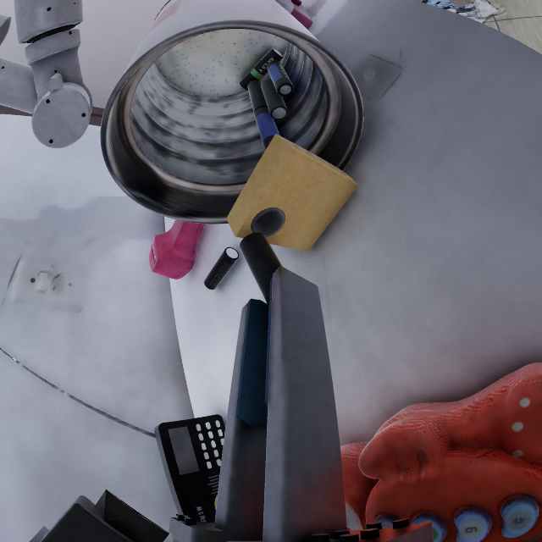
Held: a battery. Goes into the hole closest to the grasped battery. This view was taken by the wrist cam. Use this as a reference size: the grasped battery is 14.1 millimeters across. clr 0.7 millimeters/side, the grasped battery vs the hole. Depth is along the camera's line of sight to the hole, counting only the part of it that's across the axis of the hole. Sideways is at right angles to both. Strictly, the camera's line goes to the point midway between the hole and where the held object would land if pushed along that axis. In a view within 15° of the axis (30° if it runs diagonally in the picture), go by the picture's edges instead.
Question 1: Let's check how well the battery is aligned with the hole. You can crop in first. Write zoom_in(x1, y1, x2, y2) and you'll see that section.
zoom_in(200, 170, 310, 280)
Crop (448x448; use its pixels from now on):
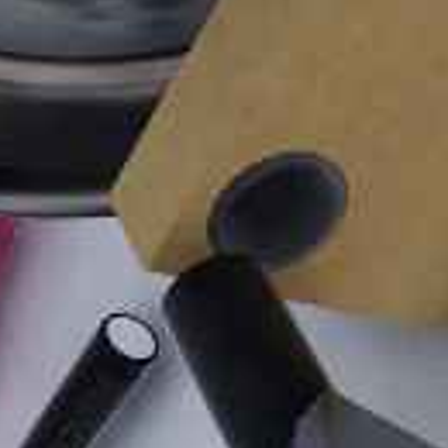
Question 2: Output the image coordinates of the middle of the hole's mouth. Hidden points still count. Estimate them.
[279, 214]
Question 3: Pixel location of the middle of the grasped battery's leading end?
[208, 283]
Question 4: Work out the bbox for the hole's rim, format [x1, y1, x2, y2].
[219, 162, 337, 263]
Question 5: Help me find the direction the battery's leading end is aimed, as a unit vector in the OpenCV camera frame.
[-0.42, -0.78, 0.46]
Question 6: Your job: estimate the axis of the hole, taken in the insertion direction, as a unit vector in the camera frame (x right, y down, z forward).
[-0.38, -0.71, 0.59]
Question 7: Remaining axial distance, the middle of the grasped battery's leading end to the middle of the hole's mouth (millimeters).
2 mm
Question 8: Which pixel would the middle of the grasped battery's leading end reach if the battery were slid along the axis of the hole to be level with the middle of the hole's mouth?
[202, 273]
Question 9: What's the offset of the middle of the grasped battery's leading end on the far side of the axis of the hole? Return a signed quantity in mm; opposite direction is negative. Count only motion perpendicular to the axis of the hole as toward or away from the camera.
2
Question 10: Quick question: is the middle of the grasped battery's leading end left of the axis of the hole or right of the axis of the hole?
Left
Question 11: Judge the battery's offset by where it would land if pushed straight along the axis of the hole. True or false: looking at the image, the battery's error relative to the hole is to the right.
False
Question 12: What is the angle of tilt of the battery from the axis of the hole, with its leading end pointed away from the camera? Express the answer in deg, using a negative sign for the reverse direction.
-9
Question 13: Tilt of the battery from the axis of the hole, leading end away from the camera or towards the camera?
Towards
